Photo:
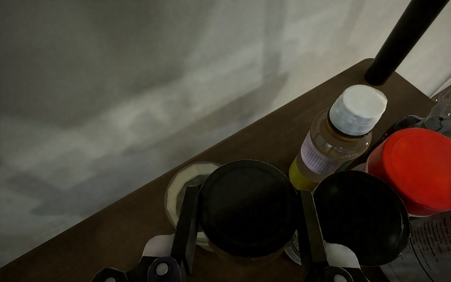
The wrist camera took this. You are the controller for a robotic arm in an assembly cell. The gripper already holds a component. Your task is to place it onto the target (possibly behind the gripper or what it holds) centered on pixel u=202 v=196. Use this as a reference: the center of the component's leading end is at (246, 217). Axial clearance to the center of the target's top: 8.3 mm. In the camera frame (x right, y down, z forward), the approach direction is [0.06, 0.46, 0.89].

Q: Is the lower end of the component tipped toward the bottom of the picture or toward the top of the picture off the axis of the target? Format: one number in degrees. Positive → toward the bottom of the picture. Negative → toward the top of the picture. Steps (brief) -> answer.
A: Lower end at (246, 217)
20 mm back along its center line: (247, 203)
If it were straight, that would be at (247, 210)
The difference has a component of 6.9 px toward the top of the picture
At about 1.92 px/mm, that's 6.9 / 1.92 = 3.6 mm
Its rear end leans asin(3.6 / 20) = 10° that way, so its lower end points toward the bottom of the picture
=> +10
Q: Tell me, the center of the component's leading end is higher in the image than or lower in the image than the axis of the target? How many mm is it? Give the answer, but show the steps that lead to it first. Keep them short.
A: Lower end at (246, 217), target at (202, 196)
Gap along the axis ≈ 8.3 mm
Pushed straight on, it lands at (246, 219)
Its miss has a component of 23.2 px toward the bottom of the picture
Scale that way ≈ 1.58 px/mm
Offset = 23.2 / 1.58 = 14.7 mm
=> lower, 14.7 mm
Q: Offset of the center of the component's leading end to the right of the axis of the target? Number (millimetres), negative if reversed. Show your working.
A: Lower end at (246, 217), target at (202, 196)
Gap along the axis ≈ 8.3 mm
Pushed straight on, it lands at (246, 219)
Its miss has a component of 44.1 px to the right
Scale that way ≈ 1.55 px/mm
Offset = 44.1 / 1.55 = 28.5 mm
=> +28.5
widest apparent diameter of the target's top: 74 px
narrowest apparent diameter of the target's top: 69 px
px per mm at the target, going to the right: 1.5
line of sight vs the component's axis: 20°
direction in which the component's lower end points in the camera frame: [0.04, 0.61, 0.79]
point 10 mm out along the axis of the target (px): (200, 192)
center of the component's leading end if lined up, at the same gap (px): (200, 193)
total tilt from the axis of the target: 10°
